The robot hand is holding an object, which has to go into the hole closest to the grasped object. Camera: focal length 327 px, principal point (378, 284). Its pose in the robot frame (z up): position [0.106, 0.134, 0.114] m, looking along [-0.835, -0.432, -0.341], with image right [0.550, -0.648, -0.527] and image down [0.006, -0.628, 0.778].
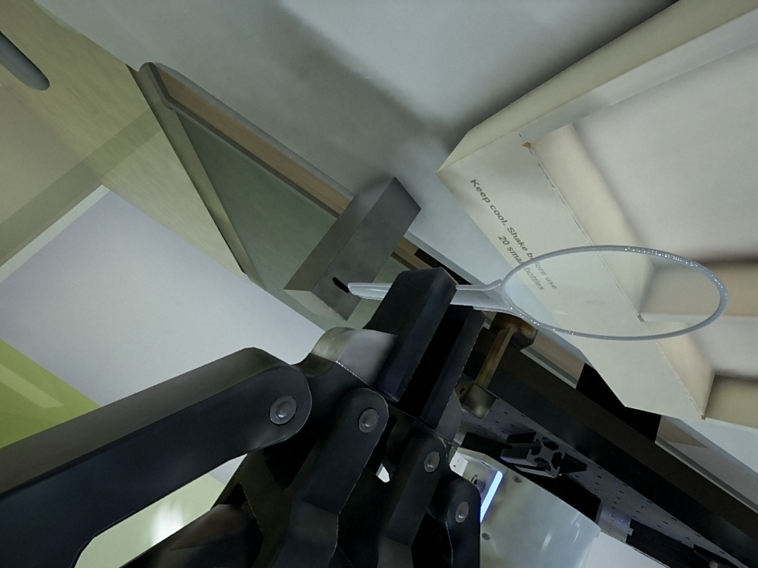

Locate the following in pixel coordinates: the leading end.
(352, 290)
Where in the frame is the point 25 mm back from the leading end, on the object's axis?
(383, 292)
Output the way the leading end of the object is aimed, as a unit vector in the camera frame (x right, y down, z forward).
[-0.56, 0.00, 0.83]
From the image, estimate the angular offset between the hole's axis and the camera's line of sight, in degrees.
27
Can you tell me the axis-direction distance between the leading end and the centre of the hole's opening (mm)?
17
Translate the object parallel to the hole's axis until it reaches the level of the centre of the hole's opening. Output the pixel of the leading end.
(335, 290)
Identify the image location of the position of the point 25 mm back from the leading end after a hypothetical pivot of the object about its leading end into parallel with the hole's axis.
(383, 292)
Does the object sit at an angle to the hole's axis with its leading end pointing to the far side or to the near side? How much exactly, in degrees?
1° to the near side
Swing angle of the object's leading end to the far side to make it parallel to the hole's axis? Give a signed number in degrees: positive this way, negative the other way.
+1
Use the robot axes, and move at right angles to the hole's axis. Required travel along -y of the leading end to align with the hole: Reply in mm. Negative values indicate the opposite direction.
+1
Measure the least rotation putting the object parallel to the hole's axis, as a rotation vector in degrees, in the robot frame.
[0, 0, 0]
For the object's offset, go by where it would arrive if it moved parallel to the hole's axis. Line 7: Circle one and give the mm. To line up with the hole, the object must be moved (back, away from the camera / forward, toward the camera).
Back, away from the camera, 3 mm
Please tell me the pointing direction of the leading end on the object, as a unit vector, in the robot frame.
[-1.00, 0.01, 0.01]
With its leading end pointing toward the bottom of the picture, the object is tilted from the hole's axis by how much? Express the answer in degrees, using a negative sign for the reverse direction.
0
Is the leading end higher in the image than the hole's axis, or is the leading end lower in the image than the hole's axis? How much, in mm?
2 mm lower
